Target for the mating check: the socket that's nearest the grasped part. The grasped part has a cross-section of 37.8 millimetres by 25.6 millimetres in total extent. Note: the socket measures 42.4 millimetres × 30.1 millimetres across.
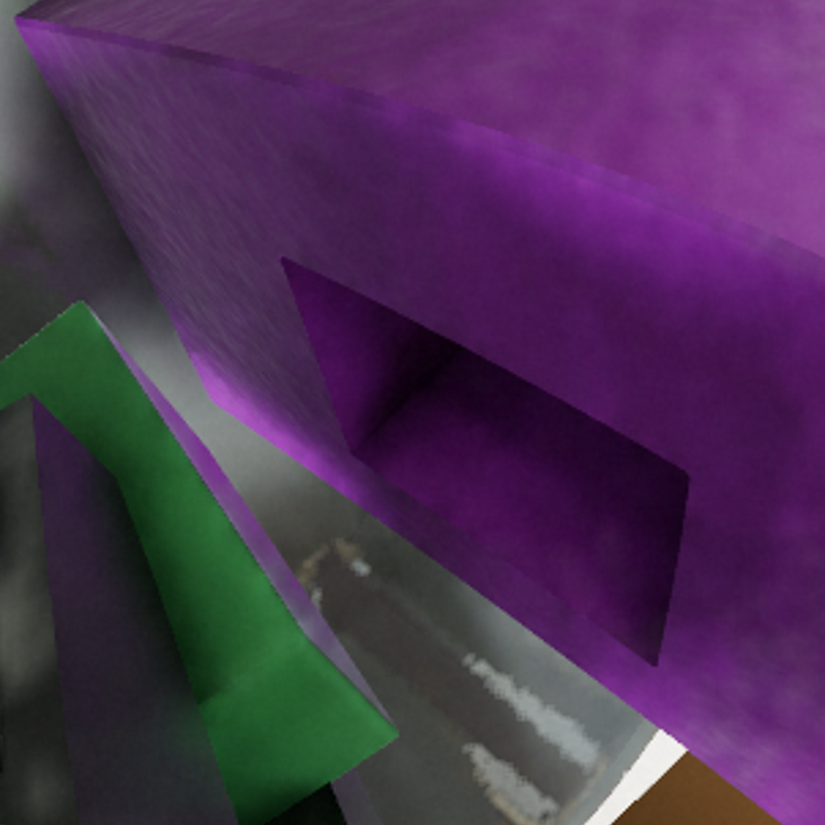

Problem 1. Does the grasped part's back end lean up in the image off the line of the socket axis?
yes
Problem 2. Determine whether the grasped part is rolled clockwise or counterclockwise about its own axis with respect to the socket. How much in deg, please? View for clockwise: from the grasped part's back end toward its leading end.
clockwise, 2 deg
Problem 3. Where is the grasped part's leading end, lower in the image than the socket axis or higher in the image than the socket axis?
higher
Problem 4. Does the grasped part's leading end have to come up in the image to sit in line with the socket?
no
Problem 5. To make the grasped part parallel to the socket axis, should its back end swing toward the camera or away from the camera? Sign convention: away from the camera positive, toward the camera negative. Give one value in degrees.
-14
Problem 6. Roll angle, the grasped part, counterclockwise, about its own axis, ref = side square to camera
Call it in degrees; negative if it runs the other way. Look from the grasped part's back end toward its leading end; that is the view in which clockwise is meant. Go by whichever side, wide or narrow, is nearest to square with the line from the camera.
36
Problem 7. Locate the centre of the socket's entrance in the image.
(477, 461)
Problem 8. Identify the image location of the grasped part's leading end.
(241, 512)
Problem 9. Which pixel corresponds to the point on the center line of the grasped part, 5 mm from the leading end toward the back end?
(192, 549)
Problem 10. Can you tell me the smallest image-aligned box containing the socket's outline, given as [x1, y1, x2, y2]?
[277, 253, 690, 668]
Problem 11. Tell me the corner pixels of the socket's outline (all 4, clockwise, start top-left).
(277, 253), (690, 474), (656, 668), (350, 454)
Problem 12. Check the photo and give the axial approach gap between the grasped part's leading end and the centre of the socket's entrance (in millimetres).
19.5 mm
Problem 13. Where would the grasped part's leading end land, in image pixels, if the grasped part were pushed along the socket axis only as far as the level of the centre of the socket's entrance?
(402, 364)
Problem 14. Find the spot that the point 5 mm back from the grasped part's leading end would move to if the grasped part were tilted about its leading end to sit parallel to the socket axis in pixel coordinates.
(195, 553)
